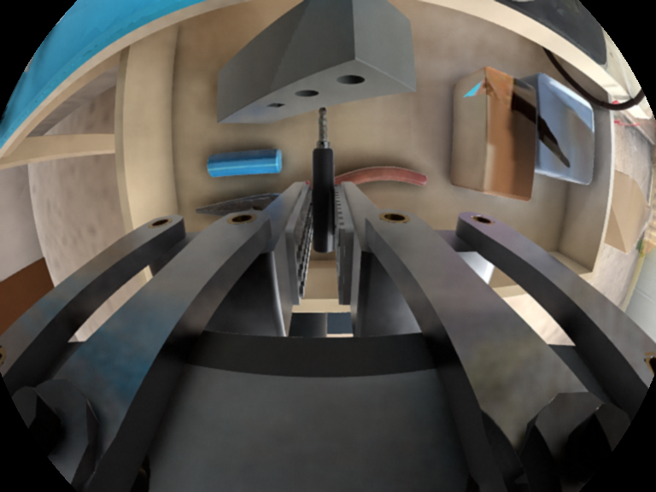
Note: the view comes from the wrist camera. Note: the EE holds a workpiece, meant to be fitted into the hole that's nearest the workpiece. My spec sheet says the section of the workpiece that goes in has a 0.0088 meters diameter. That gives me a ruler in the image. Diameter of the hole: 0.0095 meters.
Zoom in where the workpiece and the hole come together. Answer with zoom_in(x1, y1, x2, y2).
zoom_in(260, 70, 400, 210)
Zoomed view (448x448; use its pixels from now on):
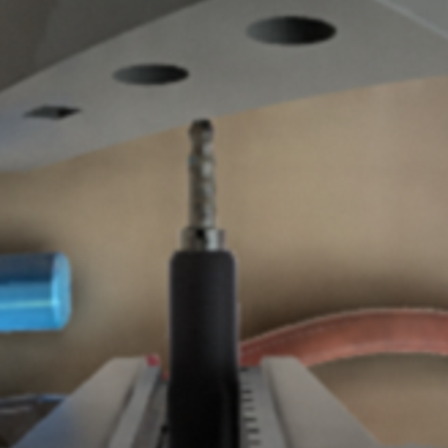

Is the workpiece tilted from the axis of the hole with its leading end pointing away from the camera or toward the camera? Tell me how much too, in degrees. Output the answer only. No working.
4 deg toward

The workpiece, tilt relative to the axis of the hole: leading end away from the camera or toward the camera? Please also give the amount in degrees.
4 deg toward

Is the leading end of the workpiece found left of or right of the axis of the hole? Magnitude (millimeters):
6.2 mm right

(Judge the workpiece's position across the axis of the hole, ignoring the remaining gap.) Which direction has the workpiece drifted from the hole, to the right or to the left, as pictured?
It has drifted to the right.

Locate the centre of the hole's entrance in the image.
(150, 75)

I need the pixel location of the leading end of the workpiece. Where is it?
(201, 119)

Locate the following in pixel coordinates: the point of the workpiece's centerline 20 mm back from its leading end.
(202, 271)

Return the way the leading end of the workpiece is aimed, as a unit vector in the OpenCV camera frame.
[-0.01, -0.92, -0.40]

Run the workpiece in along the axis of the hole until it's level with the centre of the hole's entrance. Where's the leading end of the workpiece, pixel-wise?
(200, 77)

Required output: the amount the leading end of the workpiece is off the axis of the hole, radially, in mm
6.4
